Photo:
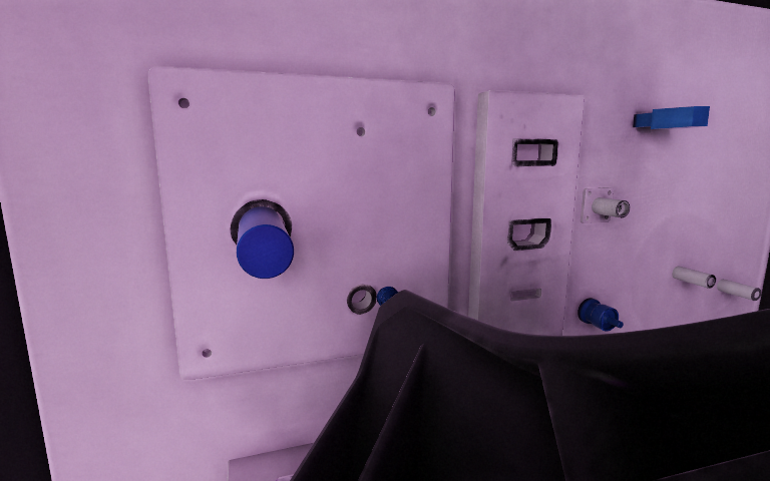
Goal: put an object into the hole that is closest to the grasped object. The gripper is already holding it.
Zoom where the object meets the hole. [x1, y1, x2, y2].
[320, 210, 440, 330]
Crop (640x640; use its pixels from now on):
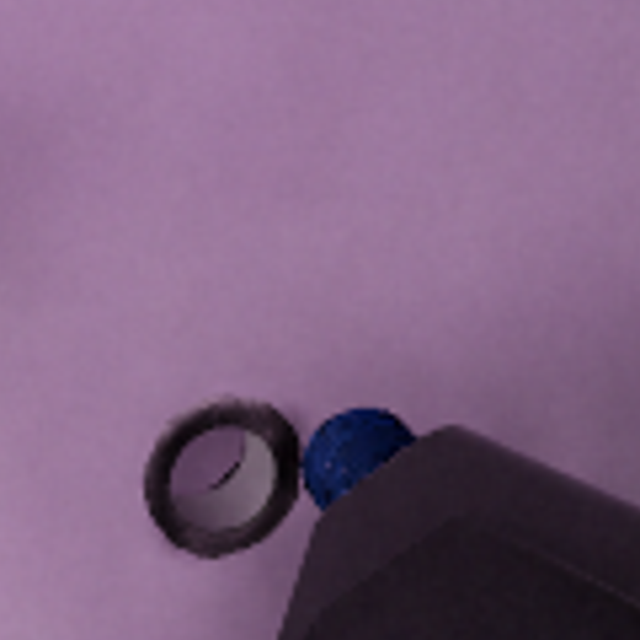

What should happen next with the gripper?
Shift the object 3.2 mm to the left and 9.0 mm toward the bottom of the picture. Then slide it straight in.

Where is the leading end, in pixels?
(356, 459)

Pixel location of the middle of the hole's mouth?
(223, 480)

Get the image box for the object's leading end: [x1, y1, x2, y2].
[300, 402, 412, 515]

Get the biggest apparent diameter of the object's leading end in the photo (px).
119

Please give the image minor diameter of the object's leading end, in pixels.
105

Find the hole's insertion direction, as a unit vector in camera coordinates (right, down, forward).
[-0.31, -0.19, 0.93]

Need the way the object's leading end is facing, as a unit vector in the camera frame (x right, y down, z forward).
[-0.29, -0.23, 0.93]

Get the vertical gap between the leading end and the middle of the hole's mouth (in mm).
23.1

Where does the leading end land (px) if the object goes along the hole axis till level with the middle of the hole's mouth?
(263, 364)
